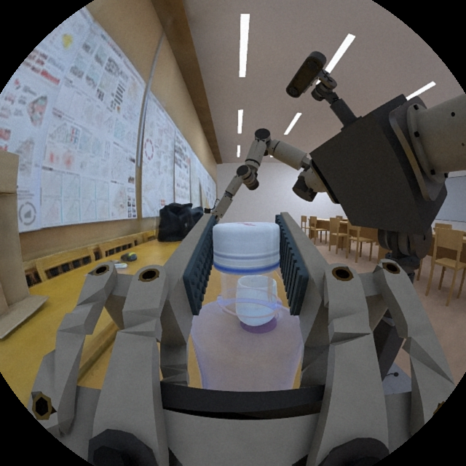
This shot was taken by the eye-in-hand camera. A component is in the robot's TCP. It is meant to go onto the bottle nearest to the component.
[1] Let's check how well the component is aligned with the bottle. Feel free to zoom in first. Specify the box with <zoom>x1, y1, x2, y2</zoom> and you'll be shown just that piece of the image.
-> <zoom>190, 200, 310, 320</zoom>
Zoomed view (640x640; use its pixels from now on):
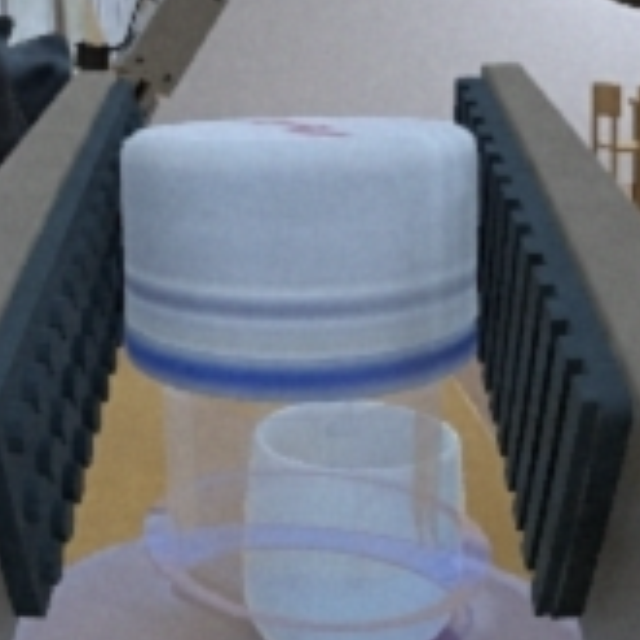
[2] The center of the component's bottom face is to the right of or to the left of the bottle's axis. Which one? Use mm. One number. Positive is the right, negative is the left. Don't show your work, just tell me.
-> 0
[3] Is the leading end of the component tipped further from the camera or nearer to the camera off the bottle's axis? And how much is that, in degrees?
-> 0°
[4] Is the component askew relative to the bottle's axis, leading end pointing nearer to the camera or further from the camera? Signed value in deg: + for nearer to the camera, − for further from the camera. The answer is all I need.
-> 0
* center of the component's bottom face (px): (301, 345)
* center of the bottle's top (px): (301, 374)
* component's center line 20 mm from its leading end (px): (298, 136)
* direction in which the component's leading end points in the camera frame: [0.03, 0.99, 0.12]
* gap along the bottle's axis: 3 mm
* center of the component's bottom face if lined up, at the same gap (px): (300, 340)
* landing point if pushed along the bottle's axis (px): (302, 379)
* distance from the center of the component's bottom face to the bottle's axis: 2 mm
